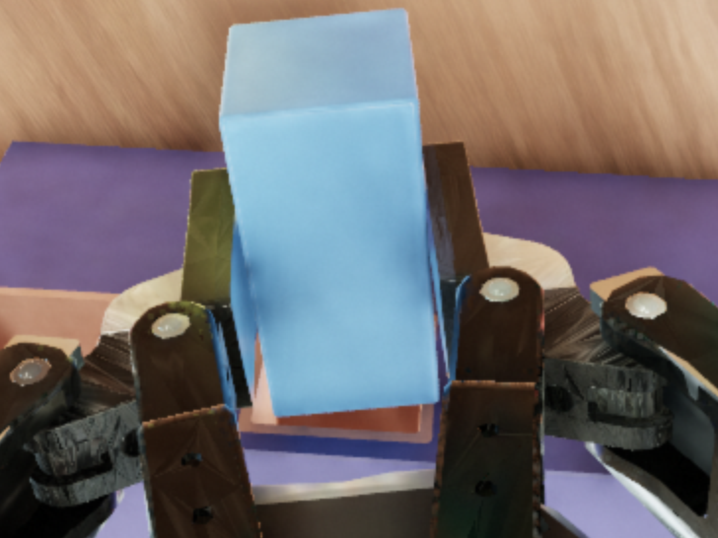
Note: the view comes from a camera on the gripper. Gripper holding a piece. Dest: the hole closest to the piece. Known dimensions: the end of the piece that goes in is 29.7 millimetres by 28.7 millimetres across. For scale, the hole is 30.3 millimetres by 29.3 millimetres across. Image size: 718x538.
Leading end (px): [354, 354]
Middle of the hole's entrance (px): [342, 369]
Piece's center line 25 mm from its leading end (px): [340, 244]
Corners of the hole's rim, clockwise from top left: [273, 310], [425, 320], [419, 434], [250, 422]
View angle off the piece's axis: 48°
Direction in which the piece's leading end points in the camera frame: [0.09, 0.79, 0.61]
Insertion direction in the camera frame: [-0.01, 0.79, 0.61]
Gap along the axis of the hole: 3.5 mm
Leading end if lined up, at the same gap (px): [342, 354]
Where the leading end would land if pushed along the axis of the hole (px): [354, 368]
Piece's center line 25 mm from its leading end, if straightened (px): [356, 243]
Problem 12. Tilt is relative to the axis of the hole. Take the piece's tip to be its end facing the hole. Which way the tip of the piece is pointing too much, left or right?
It points too much to the right.
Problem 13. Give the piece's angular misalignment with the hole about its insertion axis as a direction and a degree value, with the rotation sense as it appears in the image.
anticlockwise 6 deg
